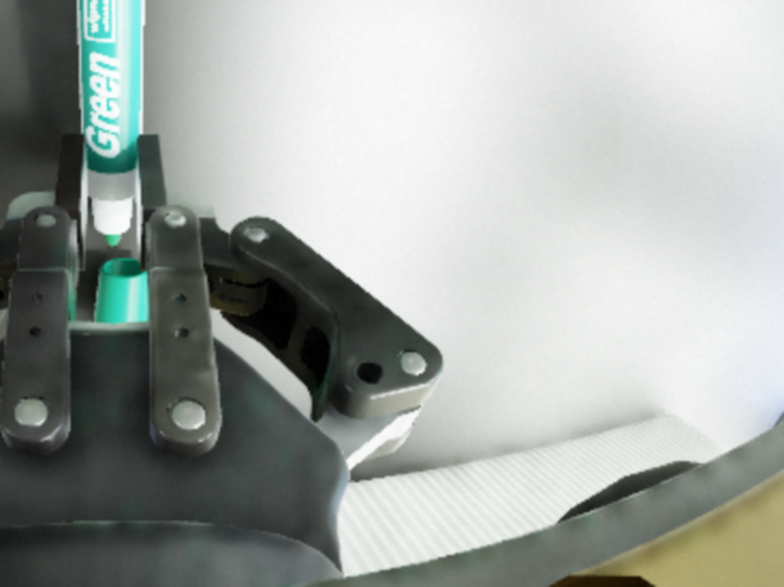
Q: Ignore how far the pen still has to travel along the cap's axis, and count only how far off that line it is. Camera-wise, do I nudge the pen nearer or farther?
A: farther
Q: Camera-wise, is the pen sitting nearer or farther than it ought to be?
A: nearer
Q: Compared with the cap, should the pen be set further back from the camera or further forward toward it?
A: Further back
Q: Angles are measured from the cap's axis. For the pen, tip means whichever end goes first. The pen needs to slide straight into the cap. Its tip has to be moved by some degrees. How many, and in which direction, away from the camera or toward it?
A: 12 degrees, toward the camera.
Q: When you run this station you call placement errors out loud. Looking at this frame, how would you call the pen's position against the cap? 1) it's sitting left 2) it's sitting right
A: 1
